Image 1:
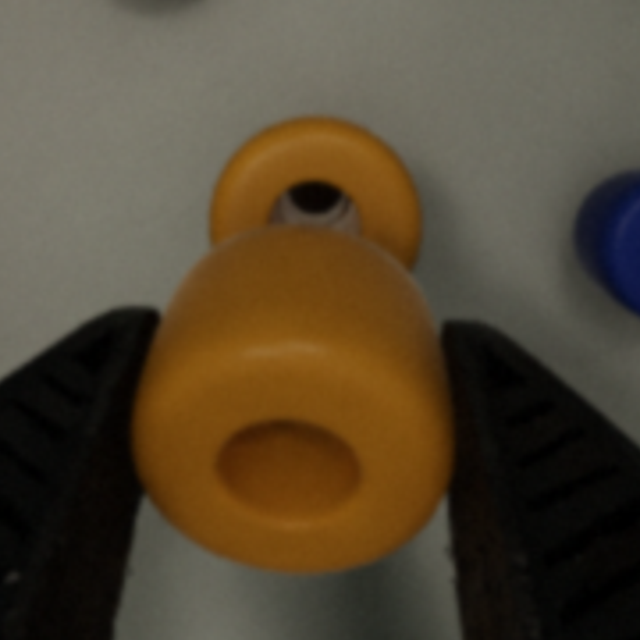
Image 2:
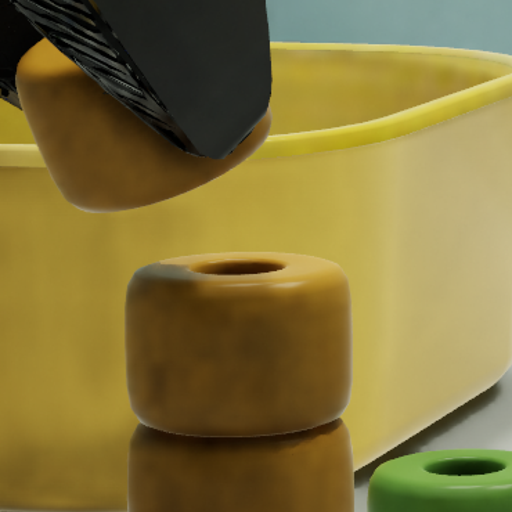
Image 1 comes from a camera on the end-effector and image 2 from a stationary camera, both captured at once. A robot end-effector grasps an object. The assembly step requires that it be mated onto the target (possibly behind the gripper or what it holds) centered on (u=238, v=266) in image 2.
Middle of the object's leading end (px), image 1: x=300, y=324
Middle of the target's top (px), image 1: x=314, y=228
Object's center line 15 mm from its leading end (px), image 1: x=291, y=436
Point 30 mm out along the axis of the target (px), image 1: x=307, y=288
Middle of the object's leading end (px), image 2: x=173, y=167
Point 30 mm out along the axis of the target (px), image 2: x=232, y=25
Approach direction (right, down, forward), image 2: [0.01, 0.99, 0.12]
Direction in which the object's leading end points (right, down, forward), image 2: [0.31, 0.89, 0.34]
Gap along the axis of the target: 0.0129 m
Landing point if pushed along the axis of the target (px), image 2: x=175, y=272
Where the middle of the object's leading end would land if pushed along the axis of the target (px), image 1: x=304, y=293

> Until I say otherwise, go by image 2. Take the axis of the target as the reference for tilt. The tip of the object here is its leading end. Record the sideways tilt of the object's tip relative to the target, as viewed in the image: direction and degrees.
Right, 19°

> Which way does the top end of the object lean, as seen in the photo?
Left

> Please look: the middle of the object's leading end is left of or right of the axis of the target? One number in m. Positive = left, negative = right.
0.0076

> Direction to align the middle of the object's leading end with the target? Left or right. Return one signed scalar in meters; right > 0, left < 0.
0.0076

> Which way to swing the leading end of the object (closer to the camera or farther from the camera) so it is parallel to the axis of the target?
Closer

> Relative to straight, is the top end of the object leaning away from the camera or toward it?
It leans 11 degrees toward the camera.

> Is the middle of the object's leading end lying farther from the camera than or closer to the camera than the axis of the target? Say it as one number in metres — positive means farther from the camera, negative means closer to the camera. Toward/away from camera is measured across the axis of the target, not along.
-0.0031

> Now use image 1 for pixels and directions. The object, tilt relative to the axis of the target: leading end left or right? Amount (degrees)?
Right, 1°
